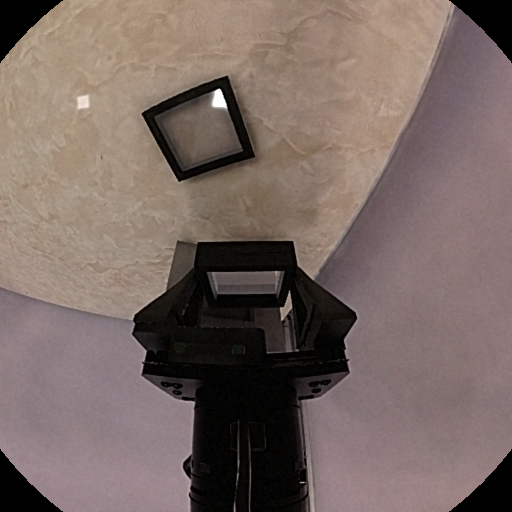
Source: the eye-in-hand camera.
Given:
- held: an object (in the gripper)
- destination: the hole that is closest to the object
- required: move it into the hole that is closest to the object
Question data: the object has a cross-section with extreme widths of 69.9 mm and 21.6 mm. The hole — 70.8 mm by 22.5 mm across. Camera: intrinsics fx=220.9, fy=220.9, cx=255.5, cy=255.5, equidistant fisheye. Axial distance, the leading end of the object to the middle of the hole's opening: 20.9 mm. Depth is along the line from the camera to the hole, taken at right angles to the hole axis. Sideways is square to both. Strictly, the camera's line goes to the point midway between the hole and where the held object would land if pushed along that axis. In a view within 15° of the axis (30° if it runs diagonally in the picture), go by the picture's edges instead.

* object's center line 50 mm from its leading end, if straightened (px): x=267, y=267
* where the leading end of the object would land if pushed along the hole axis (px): x=240, y=307
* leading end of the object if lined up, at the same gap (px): x=226, y=297
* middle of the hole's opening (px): x=220, y=307
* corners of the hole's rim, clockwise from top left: x=186, y=292, x=253, y=302, x=254, y=321, x=184, y=312
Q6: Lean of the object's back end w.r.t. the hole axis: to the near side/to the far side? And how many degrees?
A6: near side, 12 deg
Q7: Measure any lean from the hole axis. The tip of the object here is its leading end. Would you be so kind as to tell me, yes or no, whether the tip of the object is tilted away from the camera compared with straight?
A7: Yes
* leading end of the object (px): x=246, y=298
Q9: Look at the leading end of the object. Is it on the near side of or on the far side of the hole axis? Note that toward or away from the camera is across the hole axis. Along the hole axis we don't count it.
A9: far side
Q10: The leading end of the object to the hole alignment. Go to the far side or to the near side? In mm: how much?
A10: near side, 11 mm
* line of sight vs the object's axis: 26 deg
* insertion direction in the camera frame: [-0.36, 0.62, 0.70]
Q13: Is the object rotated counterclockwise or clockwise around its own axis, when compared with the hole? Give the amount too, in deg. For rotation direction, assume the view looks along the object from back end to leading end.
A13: clockwise, 1 deg
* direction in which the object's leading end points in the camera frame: [-0.02, 0.61, 0.79]
